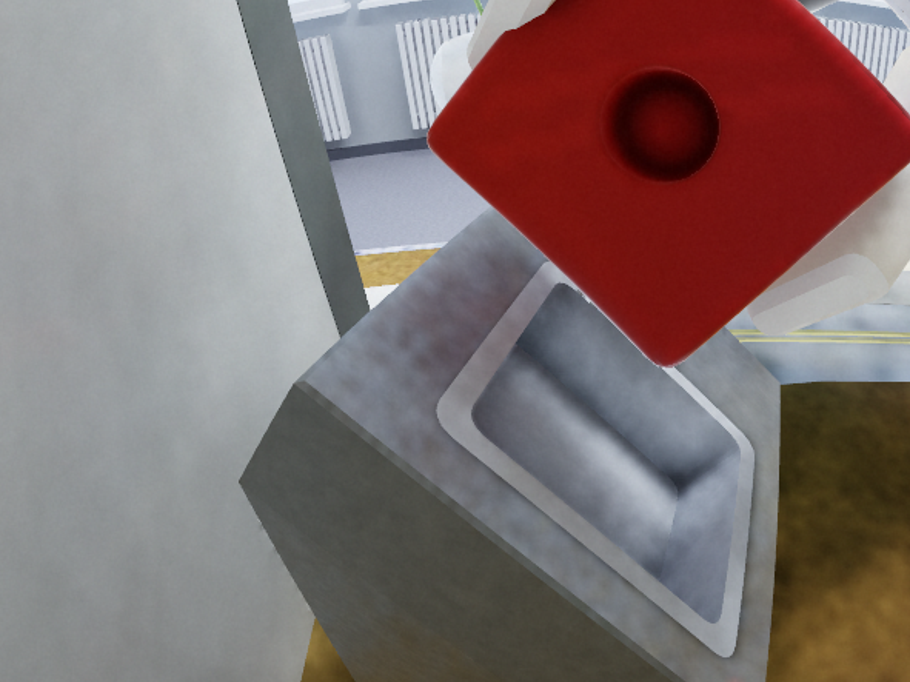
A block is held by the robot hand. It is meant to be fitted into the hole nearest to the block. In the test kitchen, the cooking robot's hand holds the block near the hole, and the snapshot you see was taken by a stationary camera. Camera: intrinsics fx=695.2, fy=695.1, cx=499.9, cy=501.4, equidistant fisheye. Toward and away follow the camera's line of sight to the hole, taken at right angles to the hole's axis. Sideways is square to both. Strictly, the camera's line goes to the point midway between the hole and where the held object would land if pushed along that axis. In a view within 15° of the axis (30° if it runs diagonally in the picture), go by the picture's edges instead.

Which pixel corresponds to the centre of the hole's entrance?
(634, 433)
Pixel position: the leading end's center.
(585, 231)
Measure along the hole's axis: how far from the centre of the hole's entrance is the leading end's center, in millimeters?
14.6 mm
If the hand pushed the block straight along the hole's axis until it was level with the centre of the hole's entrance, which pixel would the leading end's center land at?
(513, 309)
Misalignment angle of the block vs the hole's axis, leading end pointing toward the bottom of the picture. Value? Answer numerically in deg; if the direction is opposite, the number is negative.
+1
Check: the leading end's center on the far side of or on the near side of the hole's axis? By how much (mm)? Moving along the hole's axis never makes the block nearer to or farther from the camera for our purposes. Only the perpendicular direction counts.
0.5 mm to the near side
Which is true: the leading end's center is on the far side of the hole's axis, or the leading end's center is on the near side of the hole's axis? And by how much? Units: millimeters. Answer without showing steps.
0.5 mm to the near side
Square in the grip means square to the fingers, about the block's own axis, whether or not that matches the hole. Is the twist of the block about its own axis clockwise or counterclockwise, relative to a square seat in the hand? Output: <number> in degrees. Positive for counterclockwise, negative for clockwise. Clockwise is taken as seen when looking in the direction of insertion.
-9
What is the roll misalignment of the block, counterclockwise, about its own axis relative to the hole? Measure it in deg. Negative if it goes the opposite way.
-9
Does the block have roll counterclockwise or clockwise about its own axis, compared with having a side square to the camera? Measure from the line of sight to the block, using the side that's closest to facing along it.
Clockwise
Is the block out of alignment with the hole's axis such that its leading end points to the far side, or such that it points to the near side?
Near side
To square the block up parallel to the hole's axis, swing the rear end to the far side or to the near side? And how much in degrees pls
5° to the near side
